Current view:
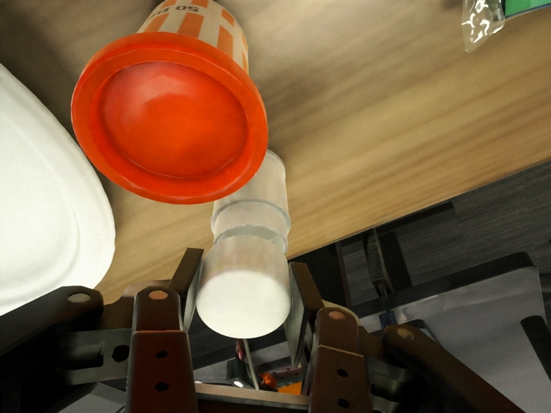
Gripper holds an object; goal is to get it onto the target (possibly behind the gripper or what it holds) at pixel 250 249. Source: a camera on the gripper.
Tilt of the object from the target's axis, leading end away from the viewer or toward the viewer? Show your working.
Leading end at (245, 269)
20 mm back along its center line: (243, 308)
If it were straight, that would be at (244, 317)
The difference has a component of 7.6 px toward the viewer
At about 1.47 px/mm, that's 7.6 / 1.47 = 5.2 mm
Its tail end leans asin(5.2 / 20) = 15° that way, so its leading end points away from the viewer
=> away
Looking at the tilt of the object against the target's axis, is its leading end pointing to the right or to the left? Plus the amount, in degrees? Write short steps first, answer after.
Leading end at (245, 269)
20 mm back along its center line: (243, 308)
If it were straight, that would be at (244, 317)
The difference has a component of 1.1 px to the left
At about 2.94 px/mm, that's 1.1 / 2.94 = 0.4 mm
Its tail end leans asin(0.4 / 20) = 1° that way, so its leading end points to the right
=> right, 1°
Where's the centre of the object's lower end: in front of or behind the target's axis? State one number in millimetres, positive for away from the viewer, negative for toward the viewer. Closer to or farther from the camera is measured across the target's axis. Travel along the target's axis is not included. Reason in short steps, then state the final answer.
Leading end at (245, 269), target at (250, 249)
Gap along the axis ≈ 8.7 mm
Pushed straight on, it lands at (246, 251)
Its miss has a component of 2.4 px away from the viewer
Scale that way ≈ 1.56 px/mm
Offset = 2.4 / 1.56 = 1.5 mm
=> 1.5
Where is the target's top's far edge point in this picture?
(249, 271)
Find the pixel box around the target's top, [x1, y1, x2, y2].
[213, 224, 288, 270]
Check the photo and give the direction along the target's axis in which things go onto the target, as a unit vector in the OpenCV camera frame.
[-0.03, -0.71, 0.70]
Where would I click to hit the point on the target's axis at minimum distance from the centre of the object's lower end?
(250, 267)
